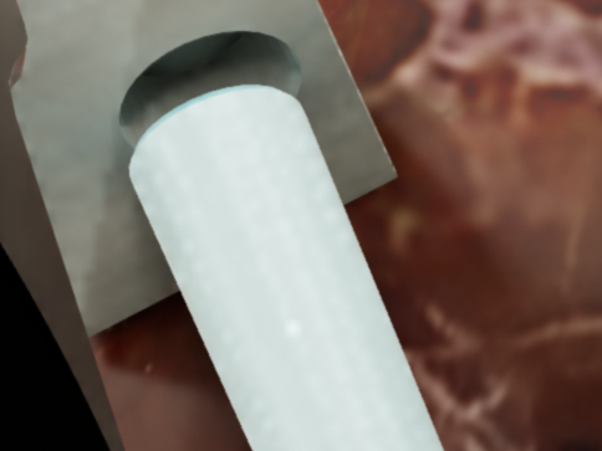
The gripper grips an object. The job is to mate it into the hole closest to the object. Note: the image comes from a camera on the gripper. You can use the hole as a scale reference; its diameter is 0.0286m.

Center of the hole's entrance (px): [213, 100]
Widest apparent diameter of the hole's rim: 191 px
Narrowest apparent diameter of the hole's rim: 117 px
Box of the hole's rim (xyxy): [119, 31, 301, 161]
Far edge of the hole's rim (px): [234, 150]
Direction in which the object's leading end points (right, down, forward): [-0.40, -0.81, 0.42]
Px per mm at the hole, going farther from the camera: 4.1
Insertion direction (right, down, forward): [-0.39, -0.77, 0.51]
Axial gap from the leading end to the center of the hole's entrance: 3 mm
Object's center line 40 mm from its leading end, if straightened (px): [310, 361]
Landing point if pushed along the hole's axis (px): [205, 114]

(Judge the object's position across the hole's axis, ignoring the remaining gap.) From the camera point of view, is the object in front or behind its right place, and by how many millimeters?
Behind, 3 mm

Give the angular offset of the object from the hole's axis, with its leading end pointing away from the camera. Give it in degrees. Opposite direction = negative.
-6
